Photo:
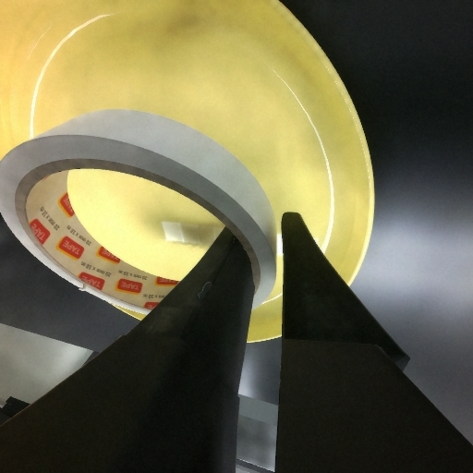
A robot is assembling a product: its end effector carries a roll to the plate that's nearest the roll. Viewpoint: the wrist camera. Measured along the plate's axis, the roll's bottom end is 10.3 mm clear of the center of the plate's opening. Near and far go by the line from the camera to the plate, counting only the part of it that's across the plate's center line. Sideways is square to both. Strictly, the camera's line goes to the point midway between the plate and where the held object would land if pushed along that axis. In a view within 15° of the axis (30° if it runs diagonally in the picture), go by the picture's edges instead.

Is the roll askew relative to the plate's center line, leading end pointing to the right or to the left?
Left
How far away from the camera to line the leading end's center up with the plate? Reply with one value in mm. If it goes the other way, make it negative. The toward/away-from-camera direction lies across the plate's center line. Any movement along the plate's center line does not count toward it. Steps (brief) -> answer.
Leading end at [165, 233], plate at [159, 234]
Gap along the axis ≈ 10.3 mm
Pushed straight in, it lands at [177, 220]
Its miss has a component of 22.2 px nearer to the camera
Scale that way ≈ 1.49 px/mm
Offset = 22.2 / 1.49 = 14.9 mm
=> 14.9
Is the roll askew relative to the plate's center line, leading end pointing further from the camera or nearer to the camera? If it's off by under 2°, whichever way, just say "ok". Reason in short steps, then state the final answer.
Leading end at [165, 233]
20 mm back along its center line: [145, 272]
If it were straight, that would be at [136, 264]
The difference has a component of 2.0 px further from the camera
At about 1.67 px/mm, that's 2.0 / 1.67 = 1.2 mm
Its tail end leans asin(1.2 / 20) = 3° that way, so its leading end points nearer to the camera
=> Nearer
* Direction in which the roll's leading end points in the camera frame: [0.14, -0.71, 0.69]
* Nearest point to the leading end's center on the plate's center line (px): [147, 247]
